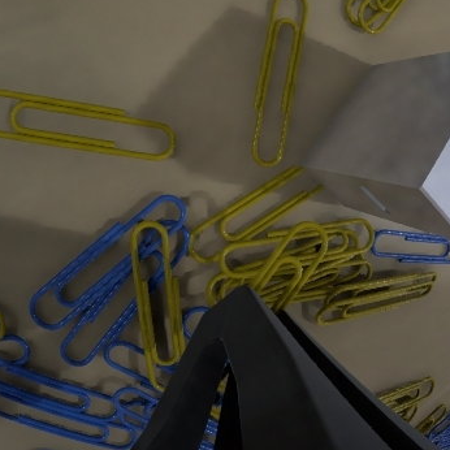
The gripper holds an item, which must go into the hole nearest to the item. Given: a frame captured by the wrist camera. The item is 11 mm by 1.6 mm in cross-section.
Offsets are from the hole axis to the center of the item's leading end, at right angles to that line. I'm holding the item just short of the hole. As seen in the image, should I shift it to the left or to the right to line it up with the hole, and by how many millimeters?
To the right, 7.5 mm

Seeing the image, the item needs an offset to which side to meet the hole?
The right

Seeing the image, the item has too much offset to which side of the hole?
The left
